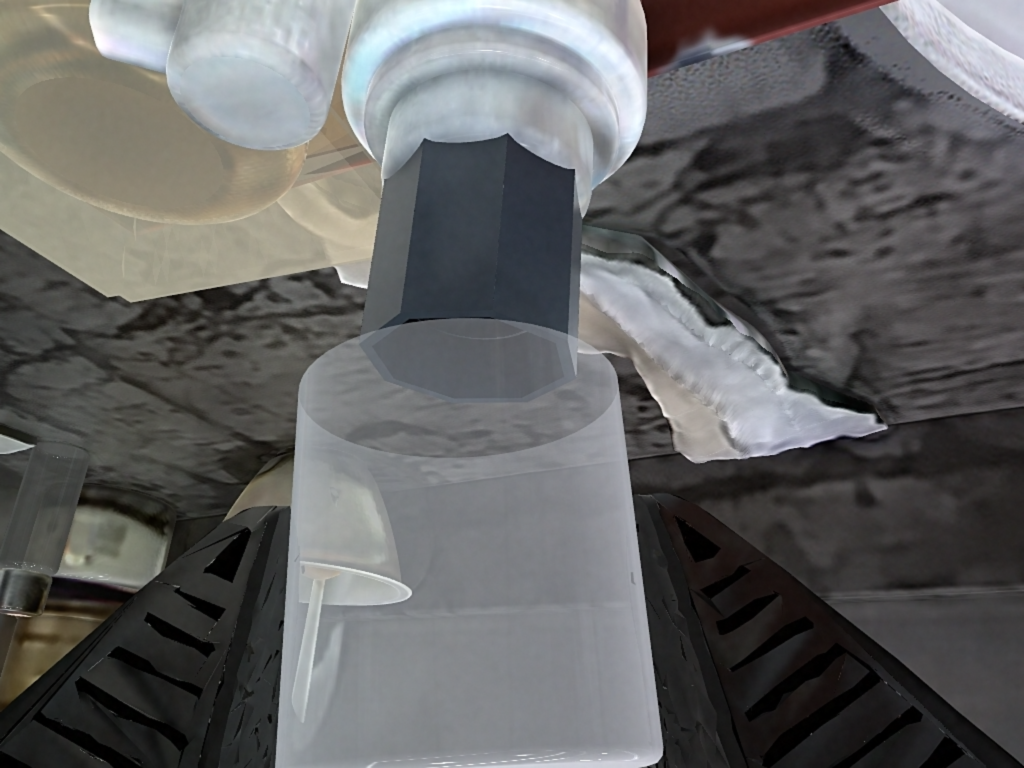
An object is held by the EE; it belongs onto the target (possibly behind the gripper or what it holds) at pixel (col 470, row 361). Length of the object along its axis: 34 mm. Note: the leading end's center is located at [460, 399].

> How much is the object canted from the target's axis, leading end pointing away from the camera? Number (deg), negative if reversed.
3
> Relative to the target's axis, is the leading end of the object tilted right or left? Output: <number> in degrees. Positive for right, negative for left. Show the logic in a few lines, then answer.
Leading end at [460, 399]
30 mm back along its center line: [470, 721]
If it were straight, that would be at [428, 722]
The difference has a component of 41.6 px right
At about 11.84 px/mm, that's 41.6 / 11.84 = 3.5 mm
Its tail end leans asin(3.5 / 30) = 7° that way, so its leading end points left
So: -7
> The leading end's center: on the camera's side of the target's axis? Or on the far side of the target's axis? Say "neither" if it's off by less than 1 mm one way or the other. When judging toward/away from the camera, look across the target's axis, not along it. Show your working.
Leading end at [460, 399], target at [470, 361]
Gap along the axis ≈ 10.3 mm
Pushed straight on, it lands at [469, 309]
Its miss has a component of 52.1 px towards the camera
Scale that way ≈ 4.11 px/mm
Offset = 52.1 / 4.11 = 12.7 mm
So: camera's side
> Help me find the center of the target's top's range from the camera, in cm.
10.1 cm
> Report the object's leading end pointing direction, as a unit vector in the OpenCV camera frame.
[-0.06, -0.89, 0.44]
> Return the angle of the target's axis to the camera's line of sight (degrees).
64°
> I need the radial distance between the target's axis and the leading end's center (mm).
12.7 mm
